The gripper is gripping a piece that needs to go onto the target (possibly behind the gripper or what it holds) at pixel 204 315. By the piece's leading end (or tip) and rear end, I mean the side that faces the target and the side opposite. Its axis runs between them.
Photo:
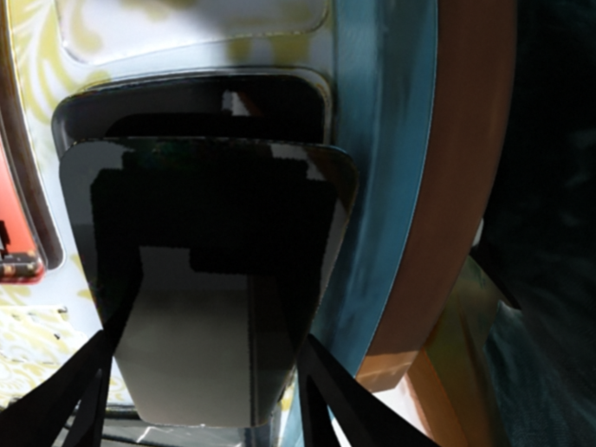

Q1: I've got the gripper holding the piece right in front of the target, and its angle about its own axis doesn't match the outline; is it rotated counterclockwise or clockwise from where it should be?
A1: It's rotated 5° clockwise from where it should be.

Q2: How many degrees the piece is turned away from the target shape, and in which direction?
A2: 5° clockwise

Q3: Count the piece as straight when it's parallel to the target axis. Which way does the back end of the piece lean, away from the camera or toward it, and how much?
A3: Away from the camera, 3 degrees.

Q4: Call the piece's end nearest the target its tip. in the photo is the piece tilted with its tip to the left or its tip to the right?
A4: right

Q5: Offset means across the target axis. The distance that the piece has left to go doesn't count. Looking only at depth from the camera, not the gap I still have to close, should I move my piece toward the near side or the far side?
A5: Toward the near side.

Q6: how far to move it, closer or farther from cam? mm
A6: closer, 11.7 mm

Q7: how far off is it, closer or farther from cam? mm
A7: farther, 11.7 mm
